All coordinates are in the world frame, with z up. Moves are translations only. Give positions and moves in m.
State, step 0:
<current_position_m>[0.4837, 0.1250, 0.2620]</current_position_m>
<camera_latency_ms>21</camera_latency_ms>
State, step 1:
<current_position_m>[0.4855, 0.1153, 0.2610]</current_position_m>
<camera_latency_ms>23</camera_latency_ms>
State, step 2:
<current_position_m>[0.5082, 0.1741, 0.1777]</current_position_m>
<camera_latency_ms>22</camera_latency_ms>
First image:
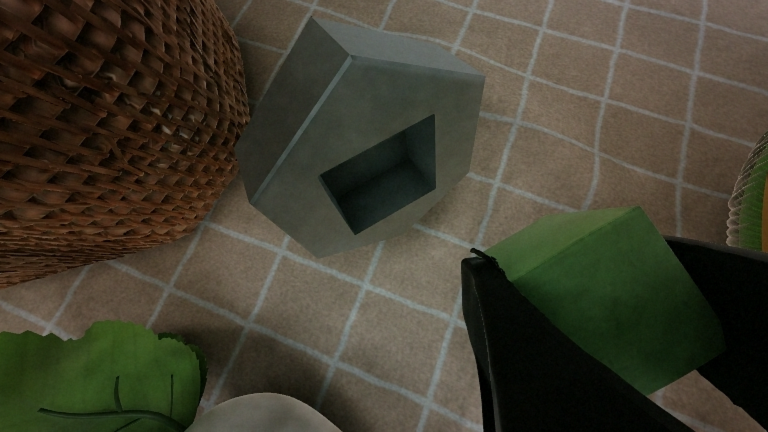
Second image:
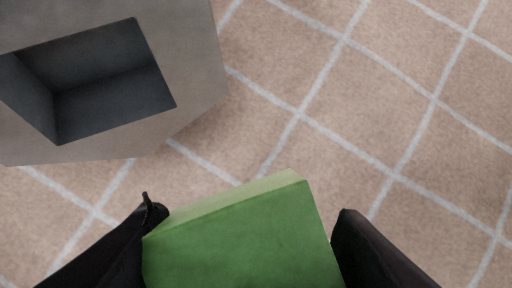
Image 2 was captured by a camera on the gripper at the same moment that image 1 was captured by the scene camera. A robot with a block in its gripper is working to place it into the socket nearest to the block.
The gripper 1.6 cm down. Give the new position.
[0.5082, 0.1741, 0.1617]
